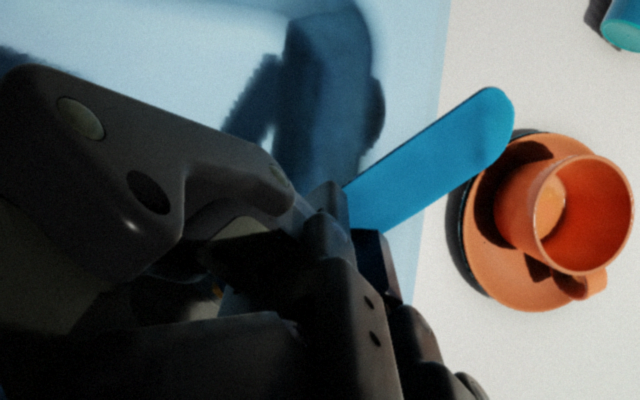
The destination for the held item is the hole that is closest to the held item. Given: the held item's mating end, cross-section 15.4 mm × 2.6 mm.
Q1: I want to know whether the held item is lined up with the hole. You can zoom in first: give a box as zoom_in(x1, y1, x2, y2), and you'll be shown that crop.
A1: zoom_in(160, 260, 280, 380)
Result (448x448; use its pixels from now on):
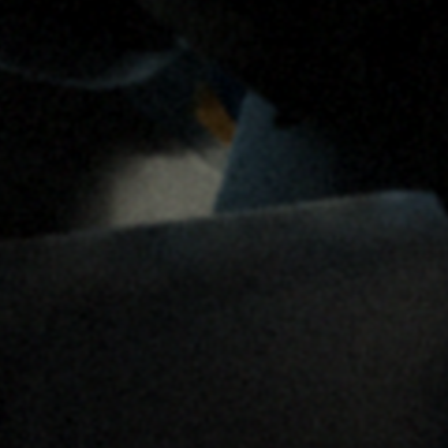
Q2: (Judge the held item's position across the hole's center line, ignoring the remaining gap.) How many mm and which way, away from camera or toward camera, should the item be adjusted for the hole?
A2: 2 mm away from the camera.
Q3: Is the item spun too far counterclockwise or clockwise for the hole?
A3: Clockwise
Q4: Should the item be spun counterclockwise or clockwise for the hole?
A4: Counterclockwise
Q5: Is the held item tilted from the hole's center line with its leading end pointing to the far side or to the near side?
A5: far side
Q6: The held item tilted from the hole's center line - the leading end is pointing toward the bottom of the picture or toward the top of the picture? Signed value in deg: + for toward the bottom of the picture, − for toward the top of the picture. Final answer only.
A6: -5
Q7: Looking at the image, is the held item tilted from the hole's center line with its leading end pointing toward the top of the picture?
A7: yes
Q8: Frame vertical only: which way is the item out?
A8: Toward the top
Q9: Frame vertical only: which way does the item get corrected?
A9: Toward the bottom
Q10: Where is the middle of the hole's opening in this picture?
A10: [276, 162]
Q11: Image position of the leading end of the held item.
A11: [247, 126]
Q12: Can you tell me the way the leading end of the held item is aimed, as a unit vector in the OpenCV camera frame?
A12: [-0.74, 0.51, 0.44]
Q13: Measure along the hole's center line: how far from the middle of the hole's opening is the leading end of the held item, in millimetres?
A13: 2 mm
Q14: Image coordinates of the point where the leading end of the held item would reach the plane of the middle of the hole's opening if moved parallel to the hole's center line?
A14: [235, 137]
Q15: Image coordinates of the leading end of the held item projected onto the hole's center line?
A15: [288, 152]
